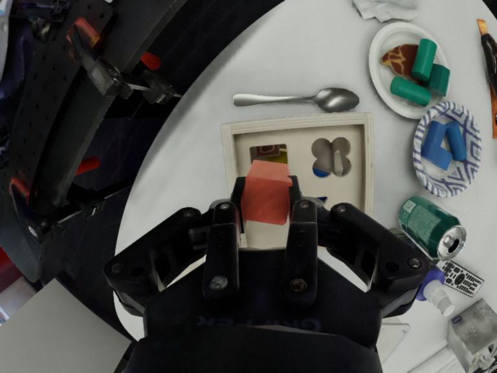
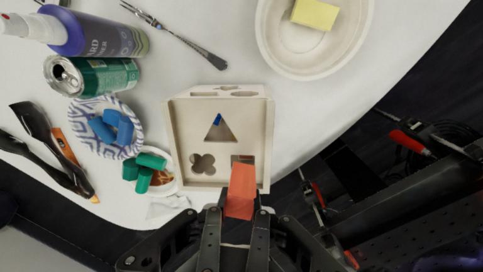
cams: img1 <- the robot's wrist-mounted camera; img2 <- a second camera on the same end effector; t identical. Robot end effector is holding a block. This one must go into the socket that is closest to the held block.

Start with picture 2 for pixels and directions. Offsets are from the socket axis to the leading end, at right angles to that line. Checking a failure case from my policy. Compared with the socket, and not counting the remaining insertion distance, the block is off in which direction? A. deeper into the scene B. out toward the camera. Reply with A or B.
B
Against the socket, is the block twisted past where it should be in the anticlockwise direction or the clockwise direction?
clockwise
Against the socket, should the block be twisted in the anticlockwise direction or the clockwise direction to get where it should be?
anticlockwise
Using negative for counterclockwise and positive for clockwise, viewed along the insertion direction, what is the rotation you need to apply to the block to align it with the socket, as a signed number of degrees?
-12°
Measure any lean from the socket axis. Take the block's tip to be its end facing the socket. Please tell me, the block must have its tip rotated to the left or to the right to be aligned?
To the right.
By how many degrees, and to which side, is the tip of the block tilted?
2° to the left
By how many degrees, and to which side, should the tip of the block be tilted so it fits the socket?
2° to the right
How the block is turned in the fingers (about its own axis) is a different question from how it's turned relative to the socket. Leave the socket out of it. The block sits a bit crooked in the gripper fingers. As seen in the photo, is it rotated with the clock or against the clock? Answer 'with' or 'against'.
with
